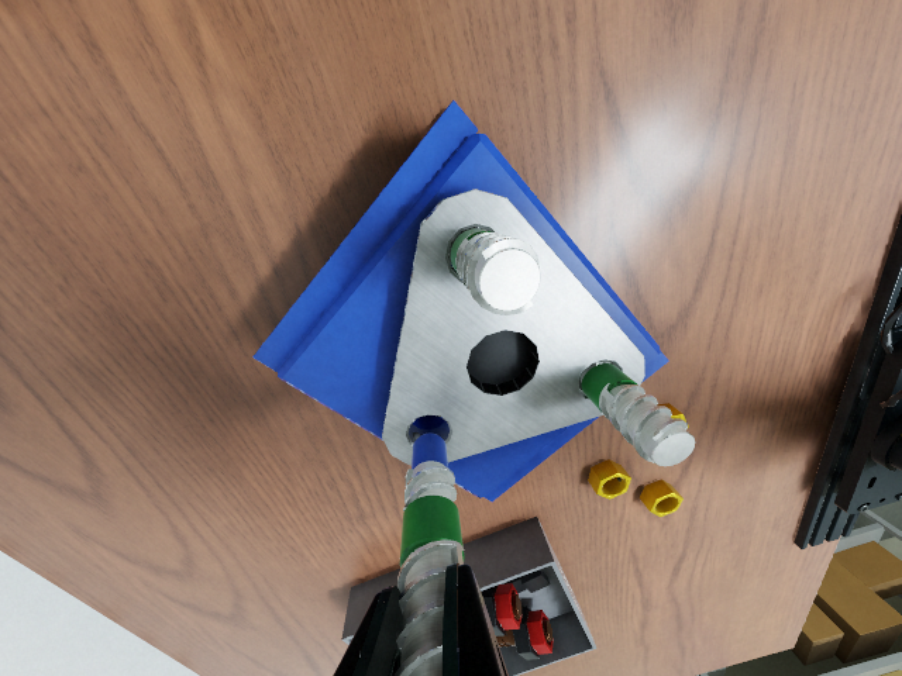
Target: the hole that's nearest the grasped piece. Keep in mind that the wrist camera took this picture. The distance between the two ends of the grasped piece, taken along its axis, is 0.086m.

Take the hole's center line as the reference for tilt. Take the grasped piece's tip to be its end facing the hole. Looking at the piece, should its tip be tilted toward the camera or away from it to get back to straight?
toward
